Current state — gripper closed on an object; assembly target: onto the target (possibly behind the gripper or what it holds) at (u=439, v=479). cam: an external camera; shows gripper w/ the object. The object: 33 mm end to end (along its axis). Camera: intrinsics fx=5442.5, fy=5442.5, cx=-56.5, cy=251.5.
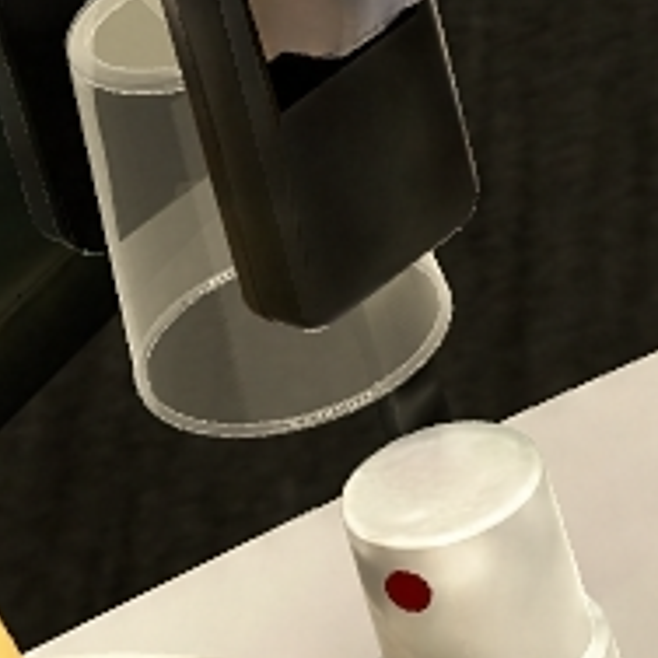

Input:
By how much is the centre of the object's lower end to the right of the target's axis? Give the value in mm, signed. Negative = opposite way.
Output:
-8

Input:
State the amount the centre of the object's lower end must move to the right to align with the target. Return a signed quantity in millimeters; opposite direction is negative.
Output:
8

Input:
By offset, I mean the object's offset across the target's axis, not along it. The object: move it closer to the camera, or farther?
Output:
Closer

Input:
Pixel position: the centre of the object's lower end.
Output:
(293, 340)

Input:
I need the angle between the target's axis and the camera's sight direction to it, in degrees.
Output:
56.5°

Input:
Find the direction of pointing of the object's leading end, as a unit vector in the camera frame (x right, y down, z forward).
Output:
[0.29, 0.82, 0.49]

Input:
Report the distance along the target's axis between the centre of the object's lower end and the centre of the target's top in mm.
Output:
12 mm

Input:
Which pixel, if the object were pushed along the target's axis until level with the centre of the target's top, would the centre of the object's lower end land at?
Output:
(330, 457)

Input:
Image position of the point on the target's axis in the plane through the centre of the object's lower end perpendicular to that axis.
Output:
(403, 361)
